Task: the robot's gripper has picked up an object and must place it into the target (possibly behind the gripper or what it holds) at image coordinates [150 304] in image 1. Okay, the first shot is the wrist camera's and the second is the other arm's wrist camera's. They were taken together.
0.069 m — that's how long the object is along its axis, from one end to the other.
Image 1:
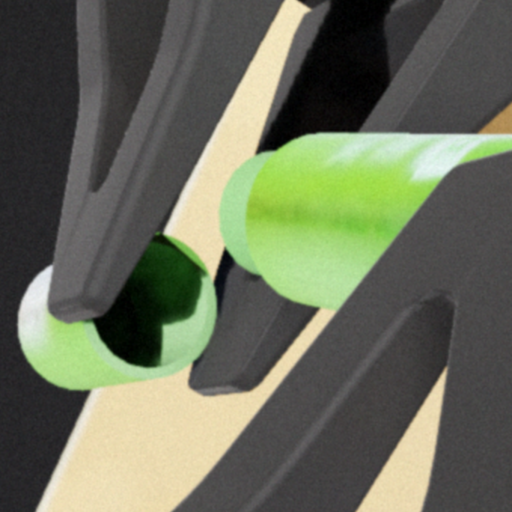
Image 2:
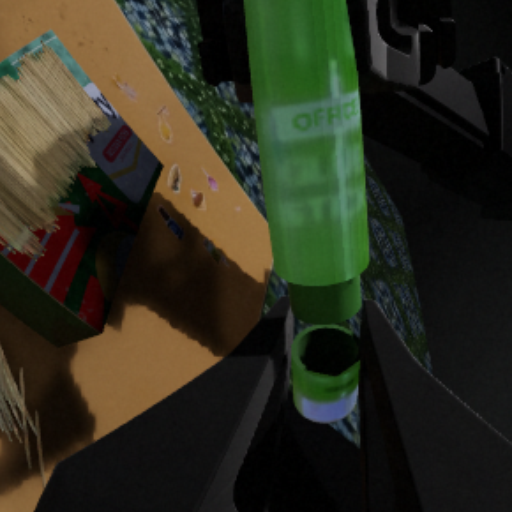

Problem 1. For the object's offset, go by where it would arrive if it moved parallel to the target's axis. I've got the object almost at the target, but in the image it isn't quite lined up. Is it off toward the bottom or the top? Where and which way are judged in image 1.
top
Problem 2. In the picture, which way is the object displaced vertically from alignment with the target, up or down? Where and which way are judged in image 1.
Up
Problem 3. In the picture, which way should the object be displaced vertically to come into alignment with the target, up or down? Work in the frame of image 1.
Down
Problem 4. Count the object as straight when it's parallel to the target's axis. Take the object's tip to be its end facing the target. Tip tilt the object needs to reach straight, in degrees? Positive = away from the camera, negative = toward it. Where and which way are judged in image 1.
-3°
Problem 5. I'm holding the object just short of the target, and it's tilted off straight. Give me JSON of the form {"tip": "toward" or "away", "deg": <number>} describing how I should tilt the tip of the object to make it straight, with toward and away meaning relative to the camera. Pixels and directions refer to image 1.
{"tip": "toward", "deg": 3}
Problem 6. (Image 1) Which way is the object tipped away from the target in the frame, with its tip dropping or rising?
rising
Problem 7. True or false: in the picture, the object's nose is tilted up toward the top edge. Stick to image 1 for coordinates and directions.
True
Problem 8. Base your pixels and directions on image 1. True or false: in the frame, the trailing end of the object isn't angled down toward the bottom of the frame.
False
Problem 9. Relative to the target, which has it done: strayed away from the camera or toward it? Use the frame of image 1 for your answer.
away
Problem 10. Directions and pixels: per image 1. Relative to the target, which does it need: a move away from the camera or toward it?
toward
